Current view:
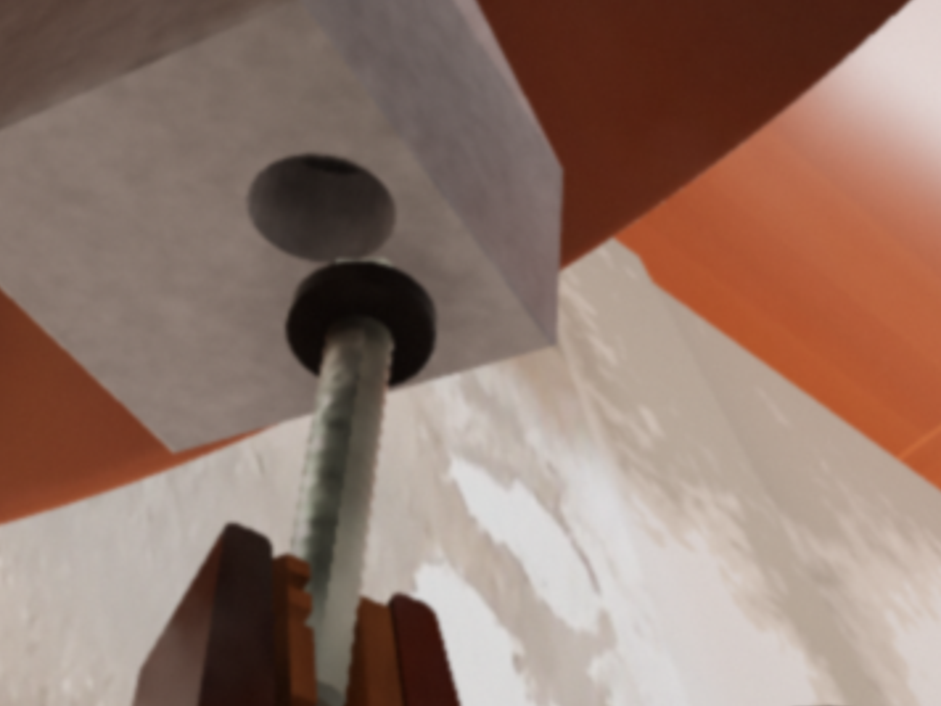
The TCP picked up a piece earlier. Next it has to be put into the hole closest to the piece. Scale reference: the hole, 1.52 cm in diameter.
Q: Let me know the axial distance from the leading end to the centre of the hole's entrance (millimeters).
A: 11.5

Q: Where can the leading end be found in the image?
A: x=367, y=289

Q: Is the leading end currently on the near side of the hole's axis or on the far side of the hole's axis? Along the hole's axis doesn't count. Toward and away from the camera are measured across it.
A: near side

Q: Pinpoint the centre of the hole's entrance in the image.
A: x=321, y=210

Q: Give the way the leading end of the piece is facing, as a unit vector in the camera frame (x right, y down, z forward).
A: [0.12, -0.67, 0.73]

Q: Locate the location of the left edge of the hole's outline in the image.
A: x=246, y=197

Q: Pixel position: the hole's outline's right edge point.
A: x=395, y=223

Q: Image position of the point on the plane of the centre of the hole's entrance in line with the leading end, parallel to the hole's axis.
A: x=380, y=205

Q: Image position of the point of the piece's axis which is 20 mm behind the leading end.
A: x=344, y=445

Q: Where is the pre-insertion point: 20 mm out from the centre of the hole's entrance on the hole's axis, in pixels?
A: x=292, y=361

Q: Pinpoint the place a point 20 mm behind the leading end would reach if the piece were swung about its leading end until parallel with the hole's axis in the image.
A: x=341, y=459

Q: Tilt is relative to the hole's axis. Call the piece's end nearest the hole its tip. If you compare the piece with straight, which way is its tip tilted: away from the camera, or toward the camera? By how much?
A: Away from the camera, 6 degrees

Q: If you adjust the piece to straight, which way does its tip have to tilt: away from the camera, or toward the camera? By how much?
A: Toward the camera, 6 degrees
